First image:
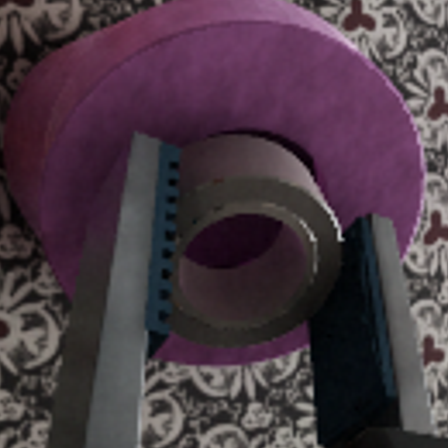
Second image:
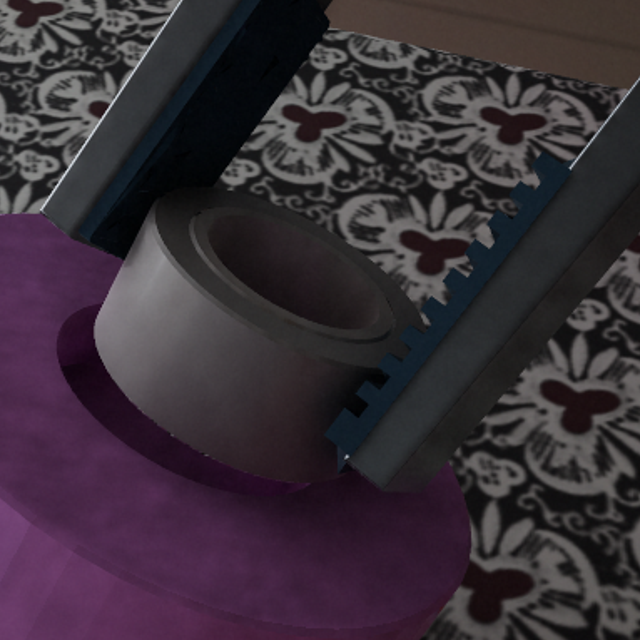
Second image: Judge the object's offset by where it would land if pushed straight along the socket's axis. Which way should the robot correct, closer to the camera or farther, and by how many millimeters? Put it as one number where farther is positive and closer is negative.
+1.2 mm
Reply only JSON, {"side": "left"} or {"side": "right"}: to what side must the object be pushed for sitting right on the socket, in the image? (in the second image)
{"side": "left"}
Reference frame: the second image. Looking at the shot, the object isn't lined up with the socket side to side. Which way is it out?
Right
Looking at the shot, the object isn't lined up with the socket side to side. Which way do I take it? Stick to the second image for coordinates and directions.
Left
